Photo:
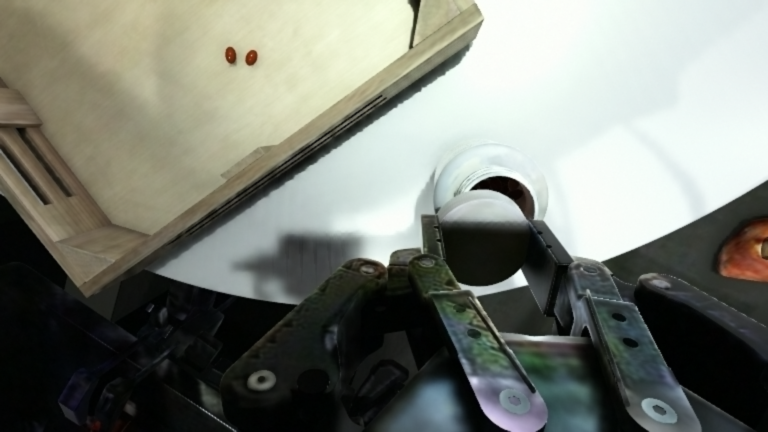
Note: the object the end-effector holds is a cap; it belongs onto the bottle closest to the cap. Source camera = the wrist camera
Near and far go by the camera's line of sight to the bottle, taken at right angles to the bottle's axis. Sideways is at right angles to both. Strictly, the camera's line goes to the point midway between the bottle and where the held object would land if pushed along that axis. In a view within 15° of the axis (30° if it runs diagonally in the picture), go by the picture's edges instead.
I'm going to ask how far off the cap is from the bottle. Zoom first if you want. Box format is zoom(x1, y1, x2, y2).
zoom(360, 140, 600, 380)
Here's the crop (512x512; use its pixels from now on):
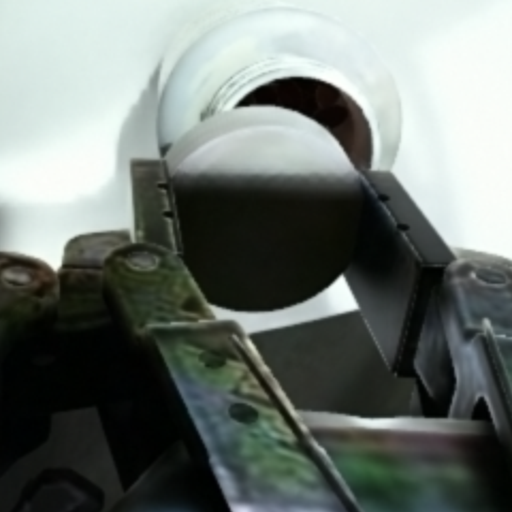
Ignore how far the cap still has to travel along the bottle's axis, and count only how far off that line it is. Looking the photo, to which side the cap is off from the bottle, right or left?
Left
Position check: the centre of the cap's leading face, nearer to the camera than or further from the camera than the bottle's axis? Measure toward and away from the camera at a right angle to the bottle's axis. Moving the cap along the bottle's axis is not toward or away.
further
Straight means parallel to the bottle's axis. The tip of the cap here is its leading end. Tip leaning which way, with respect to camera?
Toward the camera.
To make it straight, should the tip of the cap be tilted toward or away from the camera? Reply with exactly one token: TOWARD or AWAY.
AWAY
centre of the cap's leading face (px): [251, 199]
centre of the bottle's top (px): [294, 152]
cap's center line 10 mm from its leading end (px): [260, 223]
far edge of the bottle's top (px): [332, 224]
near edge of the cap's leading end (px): [205, 118]
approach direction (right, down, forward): [0.12, -0.23, 0.97]
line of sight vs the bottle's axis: 15°
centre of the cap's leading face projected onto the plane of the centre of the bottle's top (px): [247, 190]
